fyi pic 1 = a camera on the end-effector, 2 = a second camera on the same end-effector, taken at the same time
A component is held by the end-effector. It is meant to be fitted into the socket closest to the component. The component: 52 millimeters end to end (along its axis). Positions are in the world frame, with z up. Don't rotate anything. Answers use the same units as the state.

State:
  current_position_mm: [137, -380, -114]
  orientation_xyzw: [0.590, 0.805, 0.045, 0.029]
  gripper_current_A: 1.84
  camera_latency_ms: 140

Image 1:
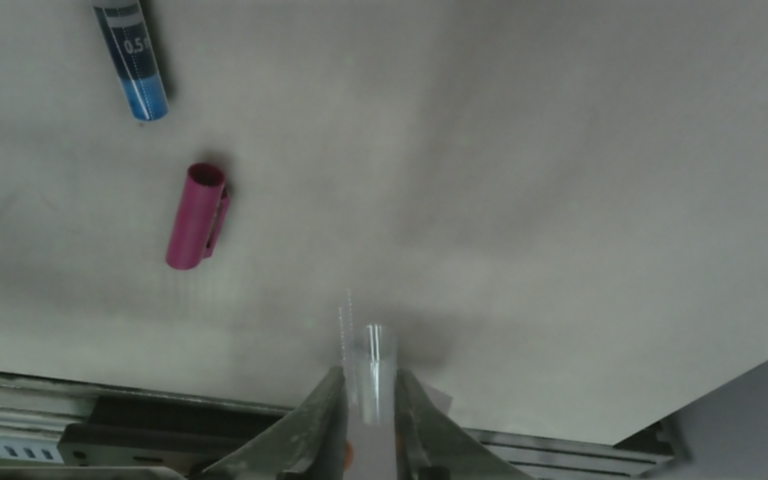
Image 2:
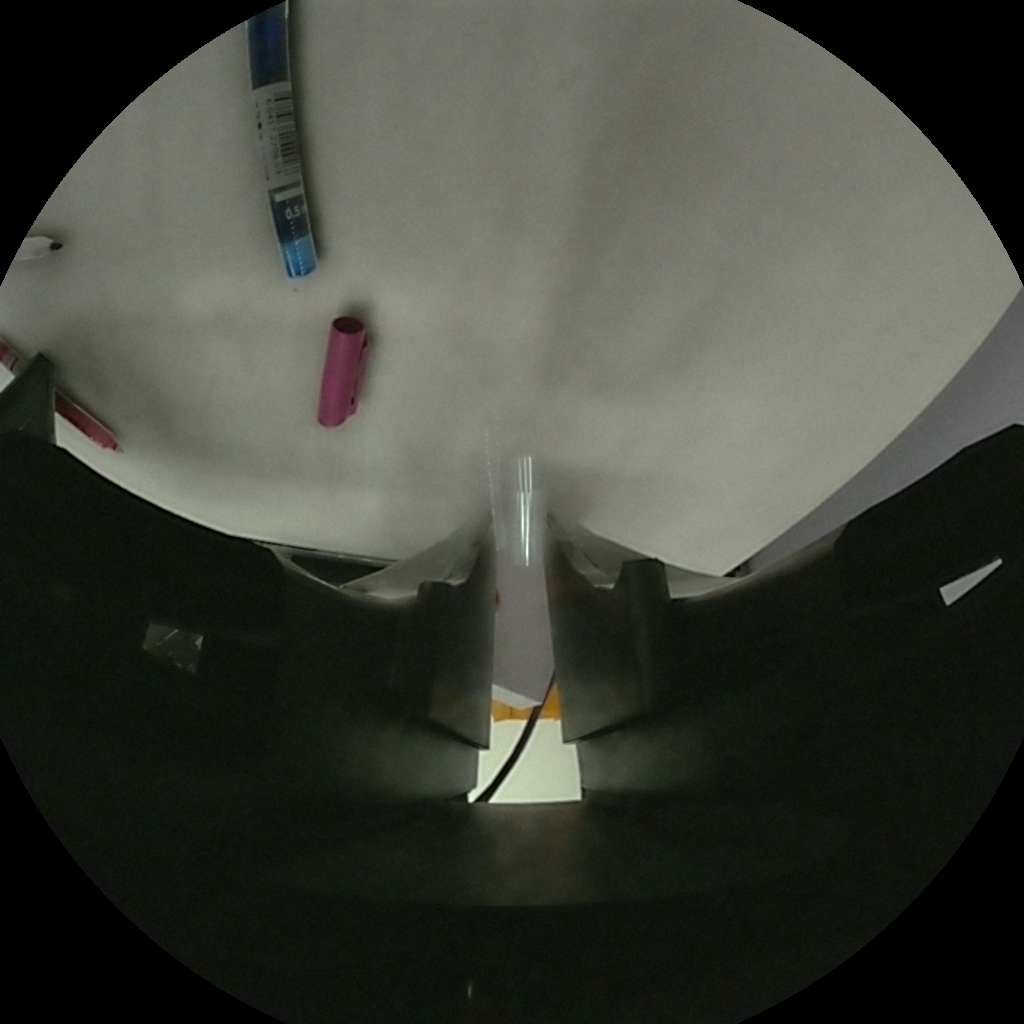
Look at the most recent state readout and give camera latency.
140 ms
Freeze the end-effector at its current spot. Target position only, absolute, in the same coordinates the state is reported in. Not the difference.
[137, -380, -114]
